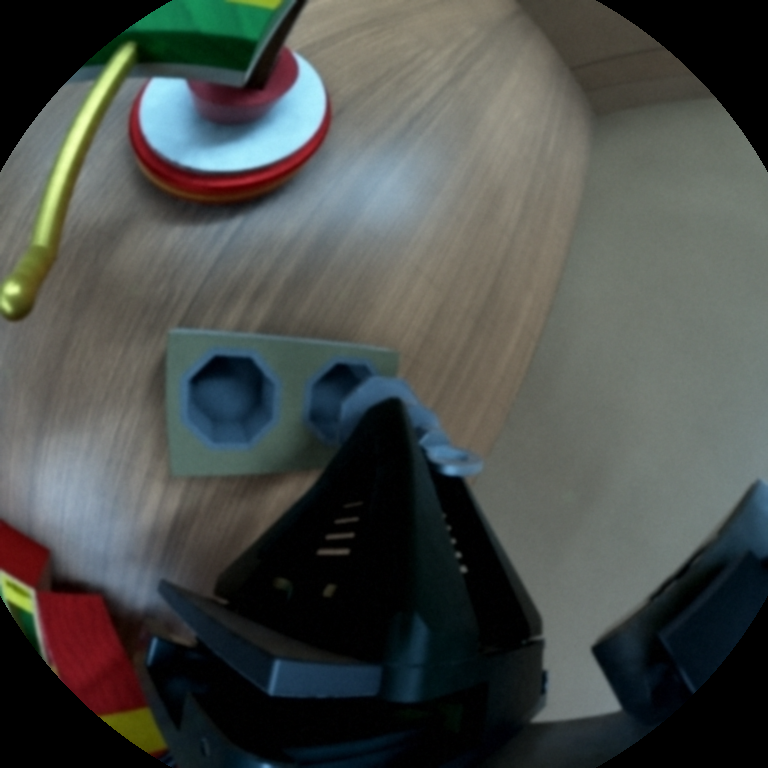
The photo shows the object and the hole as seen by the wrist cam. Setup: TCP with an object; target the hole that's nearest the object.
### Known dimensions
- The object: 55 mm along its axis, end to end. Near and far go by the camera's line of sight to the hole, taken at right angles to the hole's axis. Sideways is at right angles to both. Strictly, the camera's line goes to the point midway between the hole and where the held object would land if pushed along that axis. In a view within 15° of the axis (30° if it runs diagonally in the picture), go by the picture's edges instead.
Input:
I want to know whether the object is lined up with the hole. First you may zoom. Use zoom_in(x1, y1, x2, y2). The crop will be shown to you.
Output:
zoom_in(220, 300, 520, 600)
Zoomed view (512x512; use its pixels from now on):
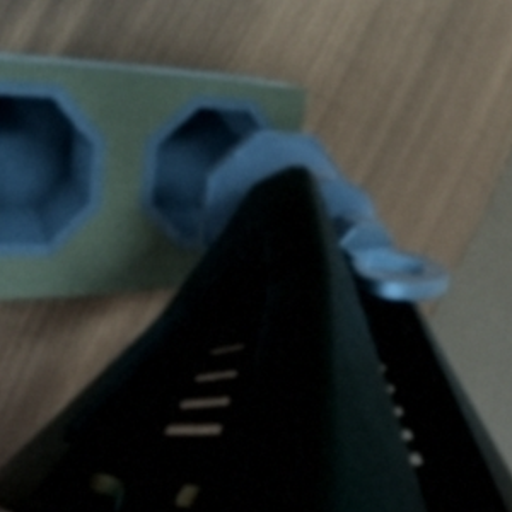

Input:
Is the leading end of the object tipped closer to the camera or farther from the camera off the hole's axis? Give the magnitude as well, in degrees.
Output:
farther, 5°

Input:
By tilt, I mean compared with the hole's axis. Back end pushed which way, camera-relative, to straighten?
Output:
Away from the camera.

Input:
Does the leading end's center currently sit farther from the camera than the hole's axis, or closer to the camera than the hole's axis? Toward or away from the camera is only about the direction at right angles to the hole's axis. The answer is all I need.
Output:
farther

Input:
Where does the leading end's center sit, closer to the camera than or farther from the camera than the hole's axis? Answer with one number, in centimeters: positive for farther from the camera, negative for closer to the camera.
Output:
0.23

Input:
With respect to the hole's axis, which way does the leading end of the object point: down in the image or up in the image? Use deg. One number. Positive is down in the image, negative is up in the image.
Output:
1

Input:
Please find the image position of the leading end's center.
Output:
[271, 207]

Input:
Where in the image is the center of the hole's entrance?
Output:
[216, 175]

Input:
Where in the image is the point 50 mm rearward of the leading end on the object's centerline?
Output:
[411, 280]

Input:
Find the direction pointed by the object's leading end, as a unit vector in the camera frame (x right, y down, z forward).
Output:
[-0.48, -0.14, 0.87]

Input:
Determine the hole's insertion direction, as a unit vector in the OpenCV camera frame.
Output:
[-0.53, -0.20, 0.82]

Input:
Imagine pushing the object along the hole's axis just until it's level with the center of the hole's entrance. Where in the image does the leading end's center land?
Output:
[222, 179]

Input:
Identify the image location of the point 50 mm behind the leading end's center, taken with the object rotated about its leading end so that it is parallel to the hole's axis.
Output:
[423, 293]

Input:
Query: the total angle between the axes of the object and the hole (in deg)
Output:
6°
